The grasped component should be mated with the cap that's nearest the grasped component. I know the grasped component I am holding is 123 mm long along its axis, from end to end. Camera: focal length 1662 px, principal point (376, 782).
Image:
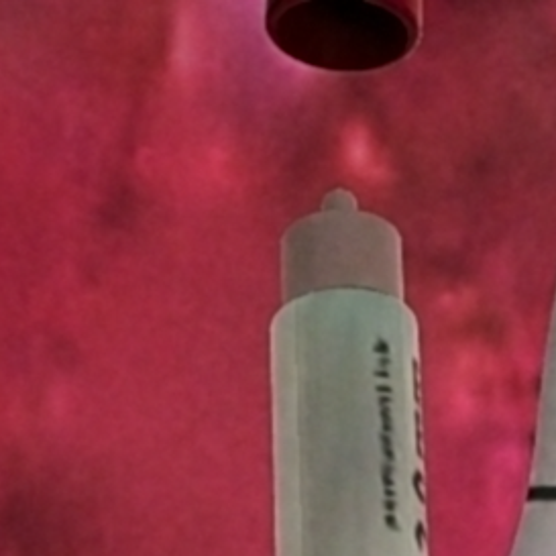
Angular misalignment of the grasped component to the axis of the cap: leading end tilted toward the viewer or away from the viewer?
away
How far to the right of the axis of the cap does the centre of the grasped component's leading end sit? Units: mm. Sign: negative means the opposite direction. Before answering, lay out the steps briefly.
Leading end at (338, 192), cap at (342, 34)
Gap along the axis ≈ 16.0 mm
Pushed straight in, it lands at (346, 46)
Its miss has a component of 5.3 px to the right
Scale that way ≈ 9.5 px/mm
Offset = 5.3 / 9.5 = 0.6 mm
Answer: 0.6
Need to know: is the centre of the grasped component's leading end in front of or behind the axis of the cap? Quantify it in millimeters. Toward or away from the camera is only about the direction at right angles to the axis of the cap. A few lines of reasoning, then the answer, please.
Leading end at (338, 192), cap at (342, 34)
Gap along the axis ≈ 16.0 mm
Pushed straight in, it lands at (346, 46)
Its miss has a component of 11.6 px away from the viewer
Scale that way ≈ 5.06 px/mm
Offset = 11.6 / 5.06 = 2.3 mm
Answer: 2.3 mm behind
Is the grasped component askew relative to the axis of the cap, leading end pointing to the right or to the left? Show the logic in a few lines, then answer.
Leading end at (338, 192)
30 mm back along its center line: (348, 456)
If it were straight, that would be at (323, 470)
The difference has a component of 23.5 px to the right
At about 9.79 px/mm, that's 23.5 / 9.79 = 2.4 mm
Its rear end leans asin(2.4 / 30) = 5° that way, so its leading end points to the left
Answer: left
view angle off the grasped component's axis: 57 deg
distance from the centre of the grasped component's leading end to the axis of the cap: 2.3 mm
